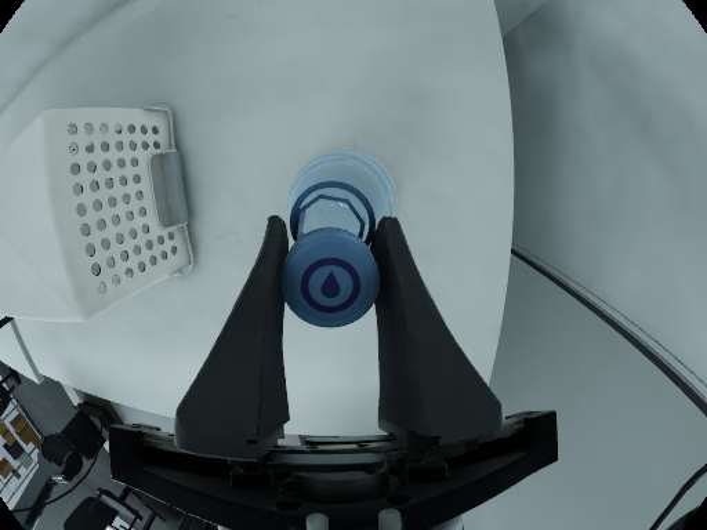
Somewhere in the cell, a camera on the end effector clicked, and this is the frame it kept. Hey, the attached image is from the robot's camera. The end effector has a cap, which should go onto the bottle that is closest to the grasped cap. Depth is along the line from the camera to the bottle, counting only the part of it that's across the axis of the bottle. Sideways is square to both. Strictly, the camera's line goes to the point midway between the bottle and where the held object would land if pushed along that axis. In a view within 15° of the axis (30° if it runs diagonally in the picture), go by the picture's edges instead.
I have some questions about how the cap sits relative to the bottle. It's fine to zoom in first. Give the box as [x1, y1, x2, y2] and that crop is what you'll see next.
[200, 170, 410, 380]
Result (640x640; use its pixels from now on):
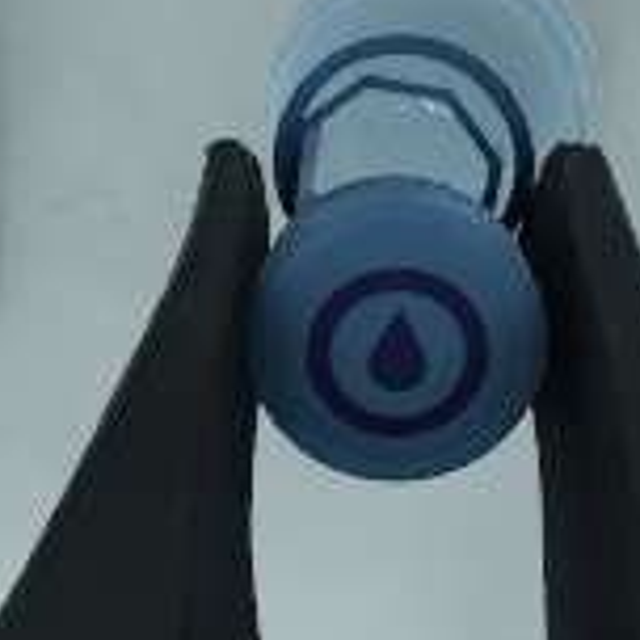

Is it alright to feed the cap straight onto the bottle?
No. Tilt the cap's rear end 7° left and 4° away from the camera, pivoting on its leading end. Move the cap 5.8 mm left and 12.5 mm toward the camera. Then guide it straight on.
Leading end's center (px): [394, 310]
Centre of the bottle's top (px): [390, 185]
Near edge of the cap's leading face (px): [446, 183]
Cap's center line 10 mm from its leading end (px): [397, 343]
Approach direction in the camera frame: [0.03, -0.33, 0.94]
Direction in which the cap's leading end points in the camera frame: [-0.10, -0.32, 0.94]

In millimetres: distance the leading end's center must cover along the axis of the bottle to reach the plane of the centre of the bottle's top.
Can't tell exactly from nearly end-on: roughly 0 to 11 mm. A side view would settle it.
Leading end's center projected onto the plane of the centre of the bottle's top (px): [397, 302]
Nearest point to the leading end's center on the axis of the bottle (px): [387, 191]
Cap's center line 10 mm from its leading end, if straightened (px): [384, 344]
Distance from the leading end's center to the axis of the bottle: 13.8 mm
